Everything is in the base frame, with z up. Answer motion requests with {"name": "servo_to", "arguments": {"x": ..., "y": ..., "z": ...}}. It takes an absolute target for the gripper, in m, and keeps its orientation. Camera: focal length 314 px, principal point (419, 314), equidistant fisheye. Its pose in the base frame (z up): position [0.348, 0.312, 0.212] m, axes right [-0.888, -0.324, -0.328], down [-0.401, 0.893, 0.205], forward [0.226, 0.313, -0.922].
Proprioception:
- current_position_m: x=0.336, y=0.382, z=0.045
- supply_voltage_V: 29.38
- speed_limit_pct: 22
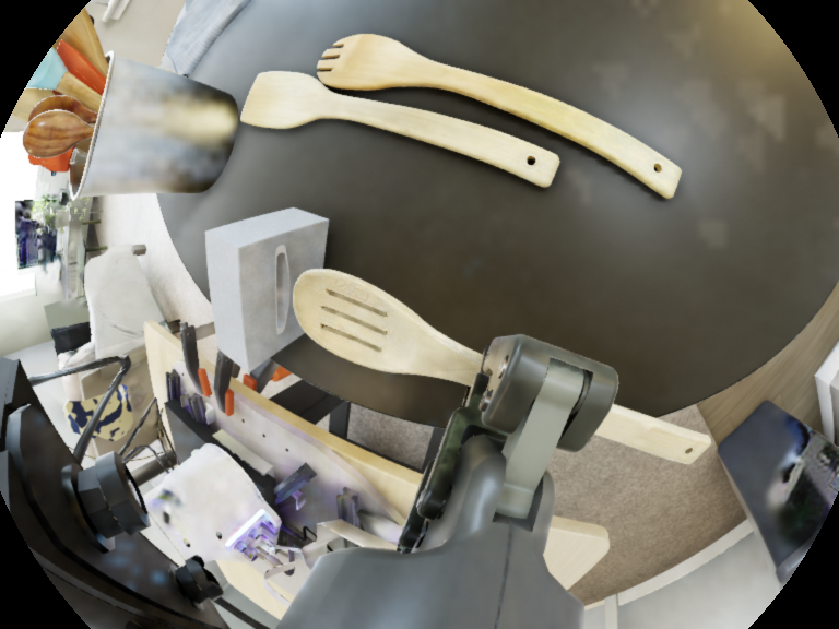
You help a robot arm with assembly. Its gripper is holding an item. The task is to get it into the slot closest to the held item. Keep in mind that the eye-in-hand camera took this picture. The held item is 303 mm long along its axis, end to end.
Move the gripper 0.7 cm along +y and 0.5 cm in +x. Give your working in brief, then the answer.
Now at x=0.336, y=0.382, z=0.045
Move by x=0.005, y=0.007, z=0.000
x: 0.336 + 0.005 = 0.341
y: 0.382 + 0.007 = 0.389
z: 0.045 + 0.000 = 0.045
Final answer: {"name": "servo_to", "arguments": {"x": 0.341, "y": 0.389, "z": 0.045}}
